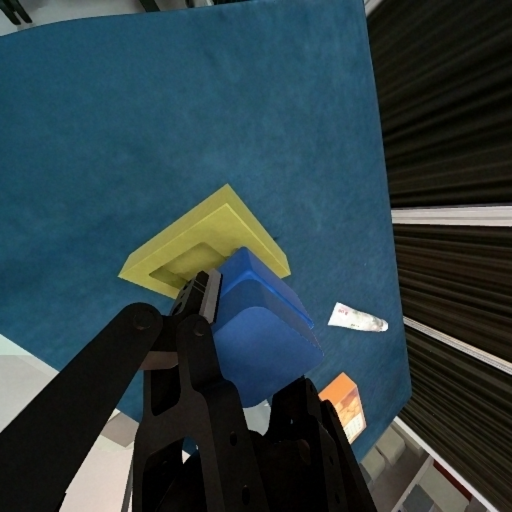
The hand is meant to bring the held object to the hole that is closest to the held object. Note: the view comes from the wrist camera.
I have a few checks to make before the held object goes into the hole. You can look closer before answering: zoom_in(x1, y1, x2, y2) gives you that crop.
zoom_in(90, 190, 360, 460)
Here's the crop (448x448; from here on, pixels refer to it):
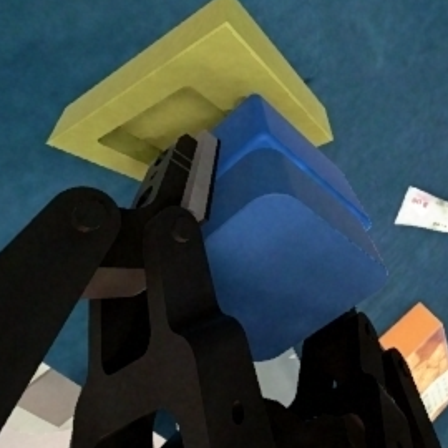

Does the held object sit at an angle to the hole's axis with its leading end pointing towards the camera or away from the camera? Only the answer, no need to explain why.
Away

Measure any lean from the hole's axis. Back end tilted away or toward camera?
toward

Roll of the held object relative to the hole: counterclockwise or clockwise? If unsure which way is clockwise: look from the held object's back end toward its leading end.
Counterclockwise

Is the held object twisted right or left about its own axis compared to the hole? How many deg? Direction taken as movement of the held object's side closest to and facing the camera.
Left, 7°

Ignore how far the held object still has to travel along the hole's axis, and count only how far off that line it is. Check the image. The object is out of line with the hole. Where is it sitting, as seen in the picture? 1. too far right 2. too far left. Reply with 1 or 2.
1

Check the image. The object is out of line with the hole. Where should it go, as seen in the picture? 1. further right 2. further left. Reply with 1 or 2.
2

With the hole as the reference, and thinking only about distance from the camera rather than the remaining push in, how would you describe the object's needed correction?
Further from the camera

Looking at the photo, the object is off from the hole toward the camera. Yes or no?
Yes
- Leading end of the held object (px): (253, 179)
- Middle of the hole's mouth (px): (189, 145)
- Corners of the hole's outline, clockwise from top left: (94, 141), (187, 83), (272, 148), (190, 184)
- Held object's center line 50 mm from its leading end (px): (267, 287)
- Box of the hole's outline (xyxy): [94, 83, 272, 184]
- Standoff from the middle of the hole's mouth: 28 mm
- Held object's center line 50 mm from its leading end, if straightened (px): (258, 311)
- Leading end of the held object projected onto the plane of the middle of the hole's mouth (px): (251, 131)
